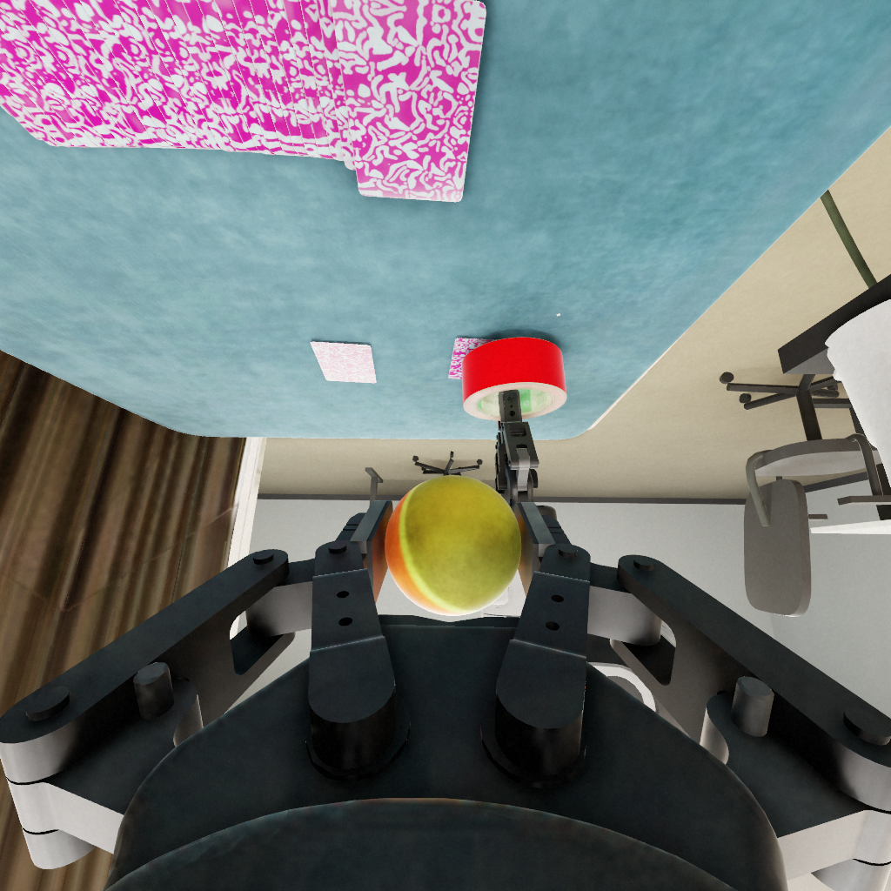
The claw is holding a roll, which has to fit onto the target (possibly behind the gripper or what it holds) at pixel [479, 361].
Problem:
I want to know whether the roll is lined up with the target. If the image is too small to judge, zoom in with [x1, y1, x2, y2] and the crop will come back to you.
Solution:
[380, 230, 650, 500]
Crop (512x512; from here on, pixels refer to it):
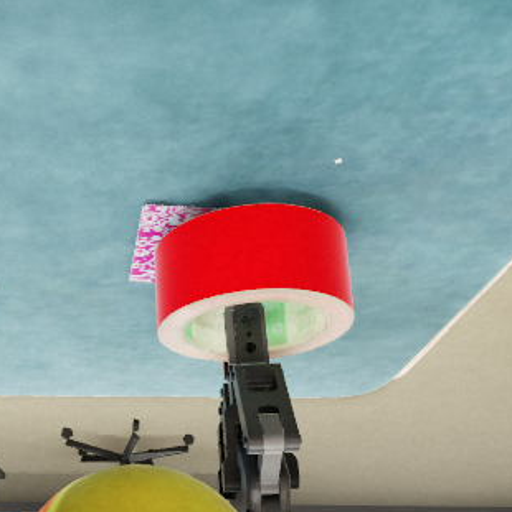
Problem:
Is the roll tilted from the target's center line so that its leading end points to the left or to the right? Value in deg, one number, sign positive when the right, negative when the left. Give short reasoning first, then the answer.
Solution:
Leading end at [248, 251]
30 mm back along its center line: [252, 303]
If it were straight, that would be at [249, 303]
The difference has a component of 2.4 px to the right
At about 1.94 px/mm, that's 2.4 / 1.94 = 1.2 mm
Its rear end leans asin(1.2 / 30) = 2° that way, so its leading end points to the left
Final answer: -2
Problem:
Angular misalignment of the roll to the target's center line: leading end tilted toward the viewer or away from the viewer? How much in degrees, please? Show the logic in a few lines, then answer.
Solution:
Leading end at [248, 251]
30 mm back along its center line: [252, 303]
If it were straight, that would be at [249, 303]
The difference has a component of 0.4 px away from the viewer
At about 0.78 px/mm, that's 0.4 / 0.78 = 0.5 mm
Its rear end leans asin(0.5 / 30) = 1° that way, so its leading end points toward the viewer
Final answer: toward, 1°
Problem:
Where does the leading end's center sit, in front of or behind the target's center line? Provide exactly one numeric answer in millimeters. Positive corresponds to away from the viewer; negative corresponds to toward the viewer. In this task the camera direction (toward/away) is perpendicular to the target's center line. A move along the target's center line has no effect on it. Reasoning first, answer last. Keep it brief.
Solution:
Leading end at [248, 251], target at [187, 249]
Gap along the axis ≈ 7.0 mm
Pushed straight on, it lands at [247, 239]
Its miss has a component of 6.7 px toward the viewer
Scale that way ≈ 0.88 px/mm
Offset = 6.7 / 0.88 = 7.6 mm
Final answer: -7.6
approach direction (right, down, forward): [0.02, -0.96, 0.28]
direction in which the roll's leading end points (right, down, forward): [-0.03, -0.96, 0.27]
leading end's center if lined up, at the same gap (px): [188, 260]
